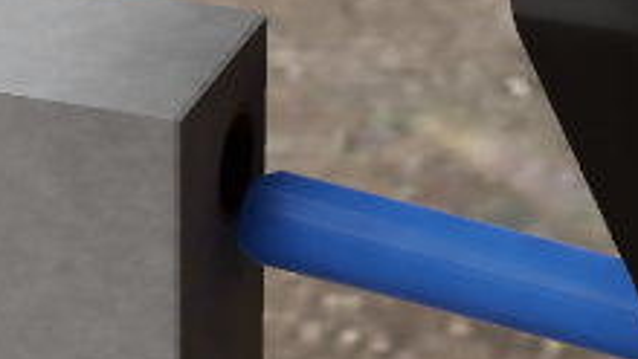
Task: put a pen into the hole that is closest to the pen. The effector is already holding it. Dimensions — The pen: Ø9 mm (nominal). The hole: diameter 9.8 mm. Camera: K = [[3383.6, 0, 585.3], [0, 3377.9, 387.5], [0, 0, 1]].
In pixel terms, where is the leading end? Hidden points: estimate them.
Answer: (249, 211)
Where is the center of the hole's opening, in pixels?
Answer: (236, 163)
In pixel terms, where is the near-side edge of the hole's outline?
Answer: (221, 160)
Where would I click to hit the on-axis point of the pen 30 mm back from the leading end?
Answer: (554, 291)
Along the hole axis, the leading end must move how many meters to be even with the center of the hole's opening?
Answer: 0.0013 m
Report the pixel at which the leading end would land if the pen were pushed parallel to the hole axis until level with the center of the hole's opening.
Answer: (236, 209)
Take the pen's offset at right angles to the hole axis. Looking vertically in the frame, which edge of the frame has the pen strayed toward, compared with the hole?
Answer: The bottom edge
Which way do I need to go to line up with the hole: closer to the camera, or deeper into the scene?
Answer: Closer to the camera.
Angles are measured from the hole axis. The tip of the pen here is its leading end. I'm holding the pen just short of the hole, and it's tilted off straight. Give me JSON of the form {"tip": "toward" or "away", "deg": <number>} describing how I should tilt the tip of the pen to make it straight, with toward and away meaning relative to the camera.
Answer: {"tip": "away", "deg": 3}
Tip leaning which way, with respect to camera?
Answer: Toward the camera.
